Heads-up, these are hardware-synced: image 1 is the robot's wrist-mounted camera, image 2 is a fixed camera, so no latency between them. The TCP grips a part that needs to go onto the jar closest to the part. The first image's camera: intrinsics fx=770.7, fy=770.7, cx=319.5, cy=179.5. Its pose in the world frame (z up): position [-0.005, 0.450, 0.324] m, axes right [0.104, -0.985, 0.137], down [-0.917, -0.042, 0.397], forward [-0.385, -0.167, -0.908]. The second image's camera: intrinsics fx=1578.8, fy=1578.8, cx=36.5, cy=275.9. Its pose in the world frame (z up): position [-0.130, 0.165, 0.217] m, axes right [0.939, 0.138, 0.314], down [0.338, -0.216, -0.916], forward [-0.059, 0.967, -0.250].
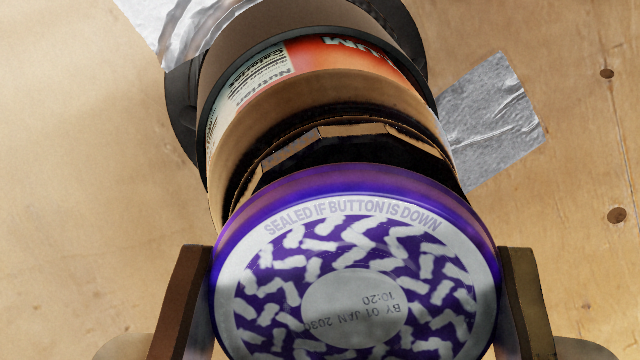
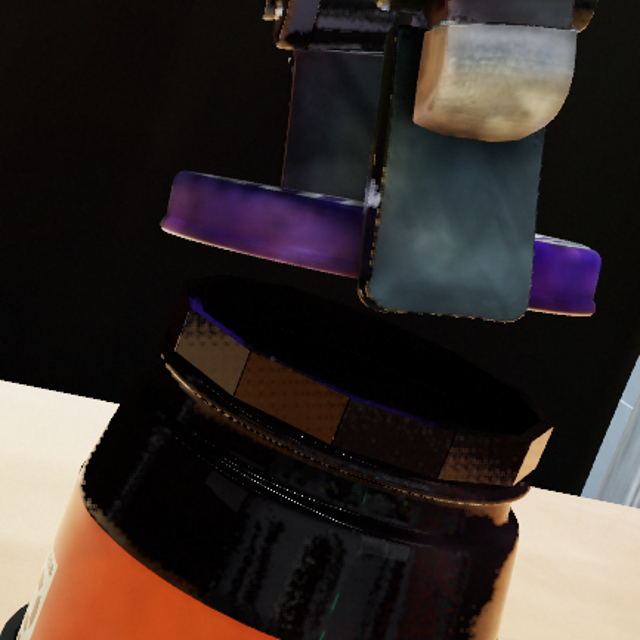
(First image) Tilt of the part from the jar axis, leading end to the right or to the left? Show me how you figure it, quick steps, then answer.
Leading end at (353, 286)
10 mm back along its center line: (354, 315)
If it were straight, that would be at (362, 310)
The difference has a component of 8.8 px to the left
At about 4.54 px/mm, that's 8.8 / 4.54 = 1.9 mm
Its back end leans asin(1.9 / 10) = 11° that way, so its leading end points to the right
Final answer: right
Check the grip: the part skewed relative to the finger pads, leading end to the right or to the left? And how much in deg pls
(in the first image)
left, 1°
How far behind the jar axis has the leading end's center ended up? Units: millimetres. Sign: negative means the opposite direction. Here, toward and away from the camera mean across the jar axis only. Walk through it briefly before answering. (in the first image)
The first image: leading end at (353, 286), jar at (355, 248)
The second image: leading end at (371, 269), jar at (364, 351)
Let g be the gap along the axis, d the offset away from the first image's camera, and s the offset to the right in the first image
s ≈ -3.4 mm
In the first image it looks 8.2 mm out along the axis: 0.51 g + 0.86 d + 0.02 s = 8.2
In the second image it looks 12.3 mm out along the axis: 0.97 g - 0.12 d - 0.19 s = 12.3
Solving: g = 12.3 mm, d = 2.3 mm
Final answer: 2.3
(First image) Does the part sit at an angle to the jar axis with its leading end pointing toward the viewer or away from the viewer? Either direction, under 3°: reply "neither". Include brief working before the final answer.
Leading end at (353, 286)
10 mm back along its center line: (354, 315)
If it were straight, that would be at (362, 310)
The difference has a component of 2.9 px away from the viewer
At about 3.78 px/mm, that's 2.9 / 3.78 = 0.8 mm
Its back end leans asin(0.8 / 10) = 5° that way, so its leading end points toward the viewer
Final answer: toward
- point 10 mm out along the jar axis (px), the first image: (362, 268)
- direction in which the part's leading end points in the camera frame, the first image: [0.03, -0.52, 0.85]
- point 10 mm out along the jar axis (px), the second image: (388, 293)
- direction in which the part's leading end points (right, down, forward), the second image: [-0.19, 0.98, 0.09]
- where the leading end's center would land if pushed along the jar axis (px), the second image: (342, 340)
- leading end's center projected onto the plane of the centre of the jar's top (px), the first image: (345, 260)
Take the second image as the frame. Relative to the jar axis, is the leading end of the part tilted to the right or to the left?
right
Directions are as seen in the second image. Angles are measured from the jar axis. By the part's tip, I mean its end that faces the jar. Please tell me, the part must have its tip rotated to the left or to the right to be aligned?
To the left.
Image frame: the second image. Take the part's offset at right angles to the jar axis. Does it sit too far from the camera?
Yes.
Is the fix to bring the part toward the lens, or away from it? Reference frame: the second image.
Toward the lens, 1.6 mm.
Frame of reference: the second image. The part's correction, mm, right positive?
3.8 mm
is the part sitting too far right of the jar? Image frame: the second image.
no
